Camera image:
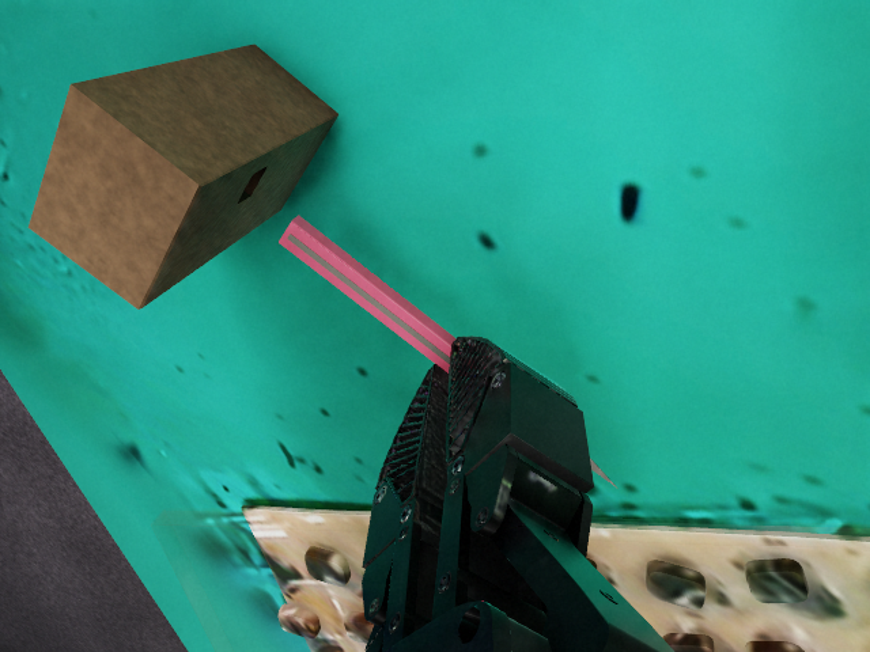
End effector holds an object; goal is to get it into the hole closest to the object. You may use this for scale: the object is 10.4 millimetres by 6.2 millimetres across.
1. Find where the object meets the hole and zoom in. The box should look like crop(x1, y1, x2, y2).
crop(190, 100, 370, 280)
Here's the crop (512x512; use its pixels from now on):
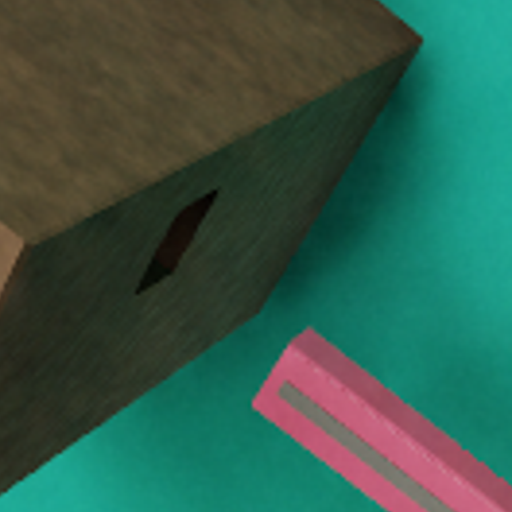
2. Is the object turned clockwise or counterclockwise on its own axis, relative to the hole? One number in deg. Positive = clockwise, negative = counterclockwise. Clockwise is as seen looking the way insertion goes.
2
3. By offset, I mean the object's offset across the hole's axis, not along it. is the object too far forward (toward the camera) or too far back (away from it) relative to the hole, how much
too far forward, 3.6 mm
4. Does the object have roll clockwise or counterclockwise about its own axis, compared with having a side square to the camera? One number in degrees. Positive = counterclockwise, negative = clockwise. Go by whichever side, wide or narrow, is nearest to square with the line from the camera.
33
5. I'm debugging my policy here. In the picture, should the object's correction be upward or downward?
Upward
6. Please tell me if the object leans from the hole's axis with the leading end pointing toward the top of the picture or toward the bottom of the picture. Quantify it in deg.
Down, 1°
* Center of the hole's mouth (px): [175, 243]
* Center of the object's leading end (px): [278, 366]
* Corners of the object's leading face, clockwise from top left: [287, 343], [309, 327], [270, 388], [247, 406]
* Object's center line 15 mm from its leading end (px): [379, 445]
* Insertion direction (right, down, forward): [-0.78, -0.62, -0.12]
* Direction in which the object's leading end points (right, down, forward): [-0.78, -0.61, -0.12]
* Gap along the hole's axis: 1.91 cm
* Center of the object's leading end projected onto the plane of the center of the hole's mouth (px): [148, 263]
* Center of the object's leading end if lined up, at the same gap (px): [302, 344]
